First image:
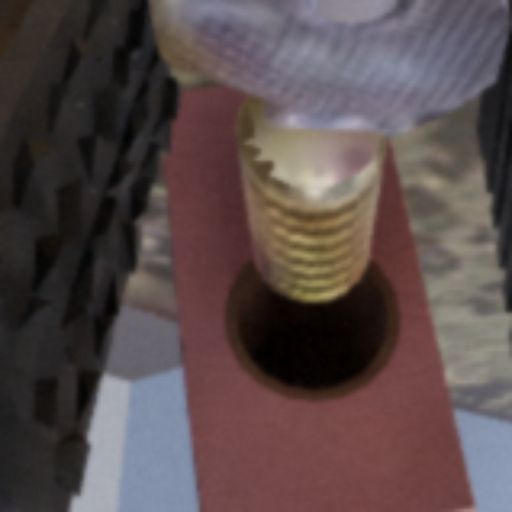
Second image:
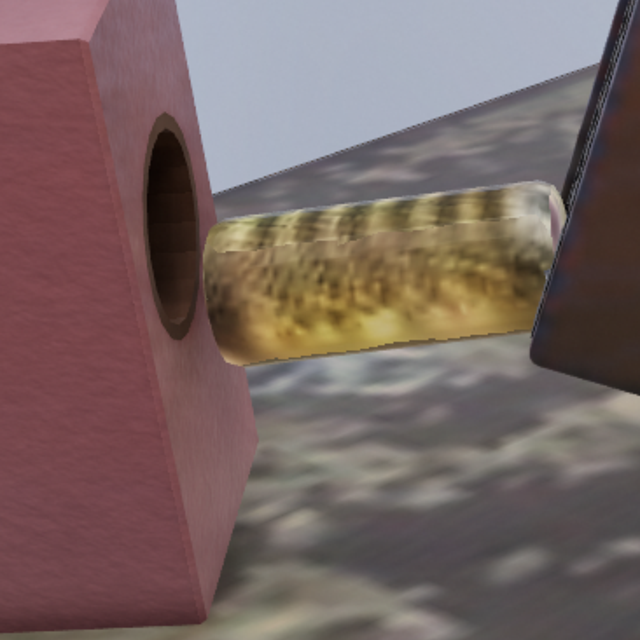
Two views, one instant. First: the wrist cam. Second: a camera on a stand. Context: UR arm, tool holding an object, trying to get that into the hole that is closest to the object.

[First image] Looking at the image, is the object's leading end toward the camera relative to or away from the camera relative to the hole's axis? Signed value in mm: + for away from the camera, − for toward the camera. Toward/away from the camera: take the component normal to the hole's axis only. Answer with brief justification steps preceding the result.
The first image: leading end at (311, 251), hole at (312, 316)
The second image: leading end at (215, 295), hole at (172, 226)
Let g be the gap along the axis, d the offset away from the first image's camera, and s the offset to the right in the first image
s ≈ -0.6 mm
In the first image it looks 6.9 mm out along the axis: 0.34 g + 0.94 d + 0.01 s = 6.9
In the second image it looks 3.3 mm out along the axis: 0.97 g + 0.07 d - 0.24 s = 3.3
Solving: g = 2.8 mm, d = 6.3 mm
Final answer: 6.3
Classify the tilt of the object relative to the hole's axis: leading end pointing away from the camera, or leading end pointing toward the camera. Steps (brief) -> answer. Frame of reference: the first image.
Leading end at (311, 251)
30 mm back along its center line: (311, 116)
If it were straight, that would be at (320, 98)
The difference has a component of 19.0 px toward the camera
At about 10.64 px/mm, that's 19.0 / 10.64 = 1.8 mm
Its rear end leans asin(1.8 / 30) = 3° that way, so its leading end points away from the camera
Final answer: away
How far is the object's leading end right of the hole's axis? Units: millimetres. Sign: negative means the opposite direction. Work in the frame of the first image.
-0.6
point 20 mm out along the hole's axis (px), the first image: (318, 238)
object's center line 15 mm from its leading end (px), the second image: (393, 273)
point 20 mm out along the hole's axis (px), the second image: (412, 212)
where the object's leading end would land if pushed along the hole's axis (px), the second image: (183, 297)
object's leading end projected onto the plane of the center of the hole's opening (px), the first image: (310, 262)
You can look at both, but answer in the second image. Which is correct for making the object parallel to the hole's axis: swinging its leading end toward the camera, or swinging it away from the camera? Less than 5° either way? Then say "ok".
ok
